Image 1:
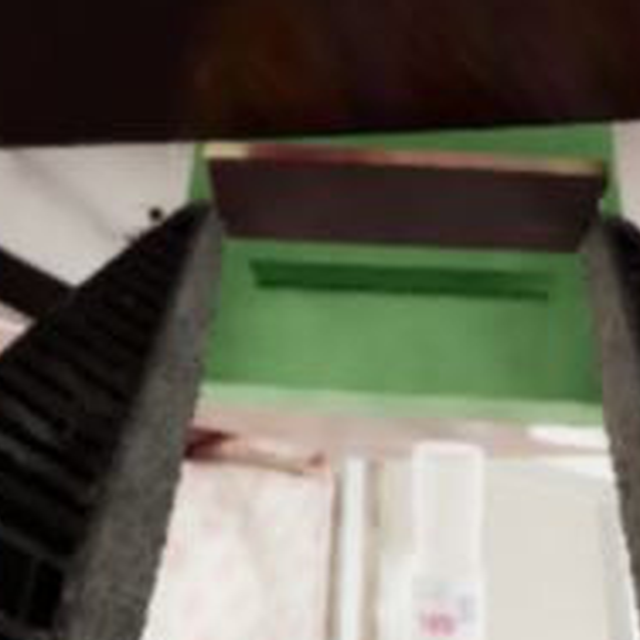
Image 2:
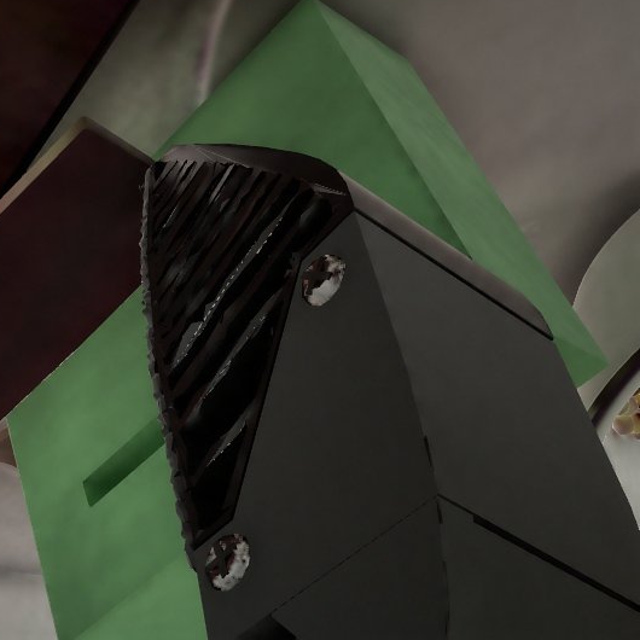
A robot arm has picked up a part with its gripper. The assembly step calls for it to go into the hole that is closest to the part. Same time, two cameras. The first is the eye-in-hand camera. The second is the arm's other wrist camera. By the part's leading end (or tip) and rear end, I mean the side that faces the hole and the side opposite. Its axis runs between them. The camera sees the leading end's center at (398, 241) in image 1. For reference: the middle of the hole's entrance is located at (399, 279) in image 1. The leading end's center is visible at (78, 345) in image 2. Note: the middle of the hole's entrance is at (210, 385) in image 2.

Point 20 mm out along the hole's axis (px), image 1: (398, 245)
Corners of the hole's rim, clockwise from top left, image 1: (246, 260), (558, 272), (560, 300), (243, 286)
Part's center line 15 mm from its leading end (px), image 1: (399, 191)
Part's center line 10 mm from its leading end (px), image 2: (22, 314)
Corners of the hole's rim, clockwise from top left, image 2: (82, 481), (350, 244), (364, 270), (89, 508)
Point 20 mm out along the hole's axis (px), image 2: (116, 349)
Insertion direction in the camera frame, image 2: [0.78, 0.31, 0.55]
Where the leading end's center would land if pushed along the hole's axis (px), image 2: (215, 396)
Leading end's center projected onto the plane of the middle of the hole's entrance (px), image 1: (399, 291)

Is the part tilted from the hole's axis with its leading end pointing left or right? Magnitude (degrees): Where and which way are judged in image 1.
1° left

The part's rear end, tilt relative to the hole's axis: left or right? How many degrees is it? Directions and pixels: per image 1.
1° right

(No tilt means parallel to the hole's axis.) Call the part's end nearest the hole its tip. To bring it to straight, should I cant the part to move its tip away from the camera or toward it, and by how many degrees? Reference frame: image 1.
Tip away from the camera, 10°

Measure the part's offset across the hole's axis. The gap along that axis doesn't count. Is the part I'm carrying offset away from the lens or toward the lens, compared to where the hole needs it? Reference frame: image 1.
It's offset toward the lens.

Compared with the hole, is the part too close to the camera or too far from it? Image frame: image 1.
Too close

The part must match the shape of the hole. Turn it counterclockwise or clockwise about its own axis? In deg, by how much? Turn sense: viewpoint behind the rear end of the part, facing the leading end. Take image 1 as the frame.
1° counterclockwise

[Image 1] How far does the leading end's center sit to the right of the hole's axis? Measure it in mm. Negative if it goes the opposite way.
-0.1

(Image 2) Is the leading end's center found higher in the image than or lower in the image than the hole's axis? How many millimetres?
1.4 mm lower

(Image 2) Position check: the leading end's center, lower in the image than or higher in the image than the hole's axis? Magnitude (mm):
1.4 mm lower

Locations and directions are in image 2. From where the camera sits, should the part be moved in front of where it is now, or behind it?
behind

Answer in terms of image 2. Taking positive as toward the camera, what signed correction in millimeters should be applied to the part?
-1.8 mm
